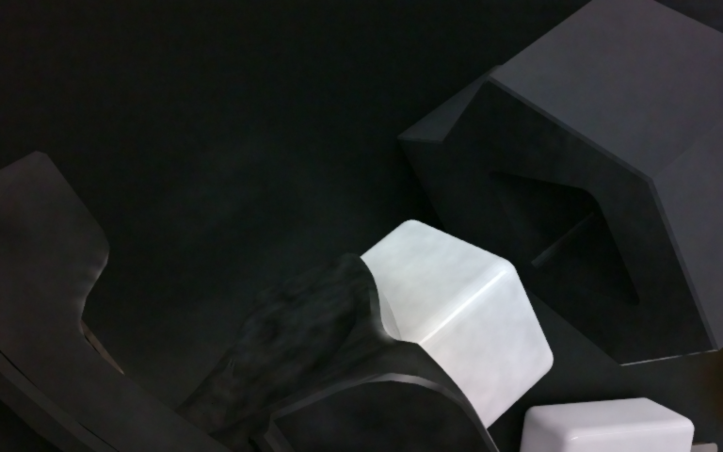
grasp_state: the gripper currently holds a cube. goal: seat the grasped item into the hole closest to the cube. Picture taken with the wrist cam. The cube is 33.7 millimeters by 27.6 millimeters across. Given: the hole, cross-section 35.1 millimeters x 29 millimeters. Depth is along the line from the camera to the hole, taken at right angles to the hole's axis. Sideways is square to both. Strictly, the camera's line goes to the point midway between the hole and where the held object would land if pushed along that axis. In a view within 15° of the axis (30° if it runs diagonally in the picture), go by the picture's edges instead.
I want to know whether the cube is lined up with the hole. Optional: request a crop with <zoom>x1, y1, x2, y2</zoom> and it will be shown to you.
<zoom>340, 60, 710, 430</zoom>
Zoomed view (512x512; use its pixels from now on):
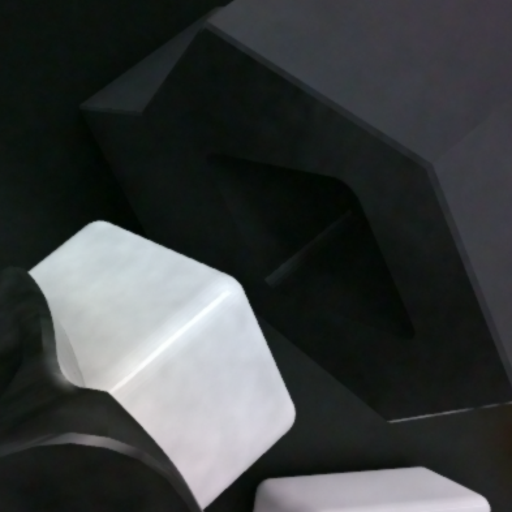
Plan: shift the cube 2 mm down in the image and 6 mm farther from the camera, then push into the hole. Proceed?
Not yet. Roll the cube 6° counterclockwise, as seen from its tail end. Then make that move, and guide it straight in.
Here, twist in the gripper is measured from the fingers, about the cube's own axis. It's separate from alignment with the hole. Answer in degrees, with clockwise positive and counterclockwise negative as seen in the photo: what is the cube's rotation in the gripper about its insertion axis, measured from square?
+7°
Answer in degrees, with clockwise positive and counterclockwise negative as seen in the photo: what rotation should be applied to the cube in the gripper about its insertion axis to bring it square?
-7°
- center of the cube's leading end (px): (198,310)
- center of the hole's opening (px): (304,241)
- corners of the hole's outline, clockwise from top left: (200,150), (350,180), (421,344), (268,289)
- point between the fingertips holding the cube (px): (19,420)
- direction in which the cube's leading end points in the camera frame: [0.76, -0.59, 0.28]
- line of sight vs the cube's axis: 70°
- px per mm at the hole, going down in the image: 6.6
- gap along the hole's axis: 22 mm
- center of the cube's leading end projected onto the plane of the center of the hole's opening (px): (308,220)
